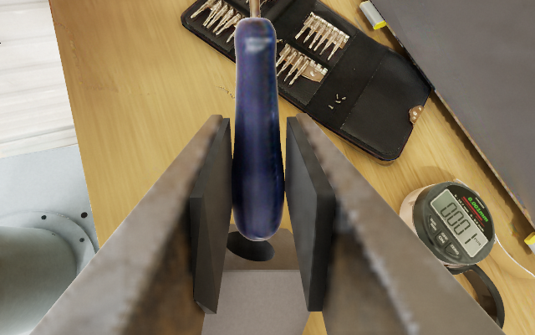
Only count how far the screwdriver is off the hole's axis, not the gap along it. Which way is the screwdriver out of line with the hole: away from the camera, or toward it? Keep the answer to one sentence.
It is out of line toward the camera.

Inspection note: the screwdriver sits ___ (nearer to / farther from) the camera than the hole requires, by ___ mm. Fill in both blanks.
Nearer to, 13.6 mm

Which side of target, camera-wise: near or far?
Near.

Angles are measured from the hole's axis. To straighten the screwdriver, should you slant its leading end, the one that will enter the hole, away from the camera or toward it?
toward

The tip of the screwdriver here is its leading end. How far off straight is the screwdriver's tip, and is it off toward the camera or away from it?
6°, away from the camera

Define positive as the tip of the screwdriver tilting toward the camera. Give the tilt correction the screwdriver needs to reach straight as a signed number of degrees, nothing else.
6

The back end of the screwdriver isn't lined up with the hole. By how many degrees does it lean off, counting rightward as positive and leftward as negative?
-18°

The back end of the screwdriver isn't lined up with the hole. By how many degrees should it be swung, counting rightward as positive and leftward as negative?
+18°
